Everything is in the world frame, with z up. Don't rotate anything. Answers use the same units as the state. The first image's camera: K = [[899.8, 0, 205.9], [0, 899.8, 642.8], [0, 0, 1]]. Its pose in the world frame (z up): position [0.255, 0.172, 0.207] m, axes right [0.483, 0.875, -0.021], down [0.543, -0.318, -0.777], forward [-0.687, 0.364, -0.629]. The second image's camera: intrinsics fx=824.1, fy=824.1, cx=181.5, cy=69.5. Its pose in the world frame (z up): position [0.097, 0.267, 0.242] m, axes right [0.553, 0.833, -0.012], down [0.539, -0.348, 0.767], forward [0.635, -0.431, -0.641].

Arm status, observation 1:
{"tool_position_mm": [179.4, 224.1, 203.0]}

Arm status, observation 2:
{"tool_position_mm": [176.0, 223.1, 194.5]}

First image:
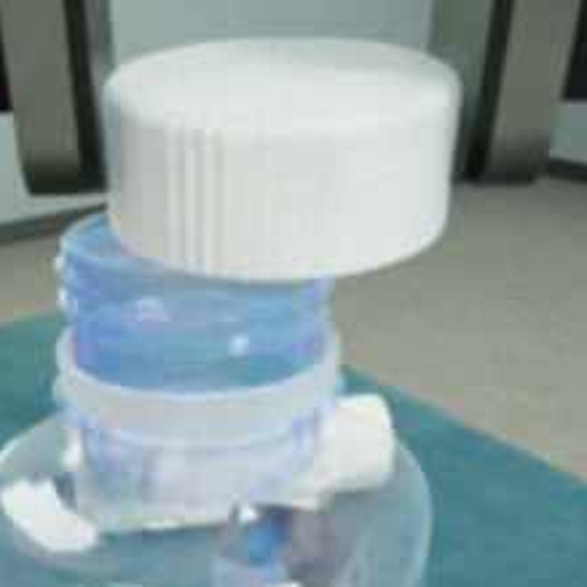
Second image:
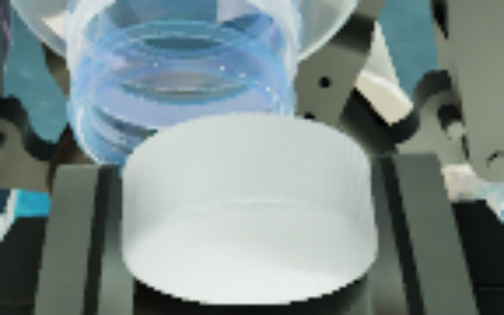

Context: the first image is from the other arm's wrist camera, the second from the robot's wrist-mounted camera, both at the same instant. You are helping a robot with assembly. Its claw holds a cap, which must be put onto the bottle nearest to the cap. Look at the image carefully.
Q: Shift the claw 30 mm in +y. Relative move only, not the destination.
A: [0.0, 30.0, 0.0]
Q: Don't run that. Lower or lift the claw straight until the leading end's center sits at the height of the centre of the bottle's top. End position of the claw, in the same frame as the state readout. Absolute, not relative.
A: [176.0, 223.1, 191.7]
